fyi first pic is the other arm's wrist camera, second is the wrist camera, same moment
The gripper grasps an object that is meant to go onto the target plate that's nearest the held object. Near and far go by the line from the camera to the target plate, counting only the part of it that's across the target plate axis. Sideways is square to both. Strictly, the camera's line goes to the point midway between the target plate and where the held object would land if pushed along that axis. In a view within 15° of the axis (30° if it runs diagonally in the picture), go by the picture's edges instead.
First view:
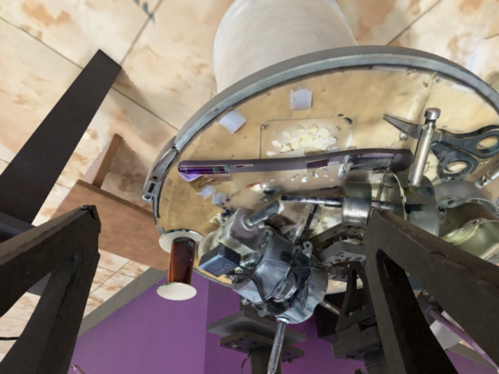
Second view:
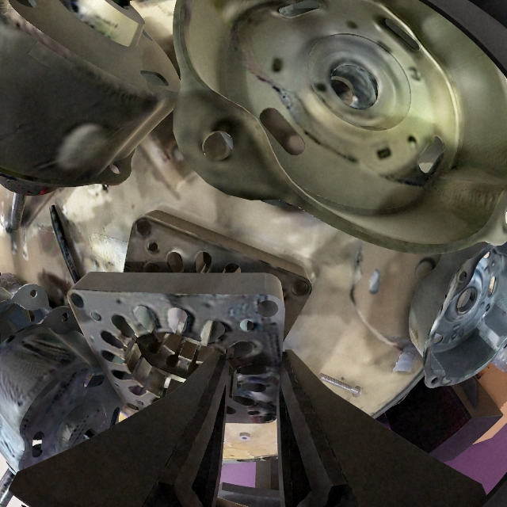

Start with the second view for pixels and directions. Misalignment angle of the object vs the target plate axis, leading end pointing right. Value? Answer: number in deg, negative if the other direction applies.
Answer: -4

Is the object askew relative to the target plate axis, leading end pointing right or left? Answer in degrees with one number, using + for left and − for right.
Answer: +4

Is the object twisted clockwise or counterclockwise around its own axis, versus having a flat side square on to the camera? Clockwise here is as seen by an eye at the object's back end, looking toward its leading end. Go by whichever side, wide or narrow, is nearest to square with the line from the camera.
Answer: counterclockwise

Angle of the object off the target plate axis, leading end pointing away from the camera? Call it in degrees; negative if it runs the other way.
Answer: -5

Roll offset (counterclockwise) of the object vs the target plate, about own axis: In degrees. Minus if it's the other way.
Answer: +23

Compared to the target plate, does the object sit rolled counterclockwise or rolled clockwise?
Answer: counterclockwise

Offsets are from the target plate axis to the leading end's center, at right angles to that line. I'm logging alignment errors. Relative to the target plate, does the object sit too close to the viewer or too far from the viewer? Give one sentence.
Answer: It sits too far from the viewer.

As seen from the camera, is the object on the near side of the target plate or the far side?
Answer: far
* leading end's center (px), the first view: [343, 259]
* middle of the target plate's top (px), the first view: [347, 249]
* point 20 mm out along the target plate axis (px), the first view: [351, 263]
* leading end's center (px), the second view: [186, 353]
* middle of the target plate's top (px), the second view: [196, 324]
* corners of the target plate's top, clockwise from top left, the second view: [135, 209], [318, 281], [247, 399], [113, 348]
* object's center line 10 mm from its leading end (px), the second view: [181, 371]
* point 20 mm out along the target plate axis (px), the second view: [184, 355]
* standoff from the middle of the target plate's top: 10.4 mm
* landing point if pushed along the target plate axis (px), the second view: [192, 338]
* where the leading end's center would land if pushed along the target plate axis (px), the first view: [341, 251]

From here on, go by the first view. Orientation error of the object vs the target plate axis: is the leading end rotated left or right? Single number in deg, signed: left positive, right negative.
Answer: -3

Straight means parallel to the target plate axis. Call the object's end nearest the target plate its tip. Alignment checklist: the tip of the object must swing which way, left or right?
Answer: left
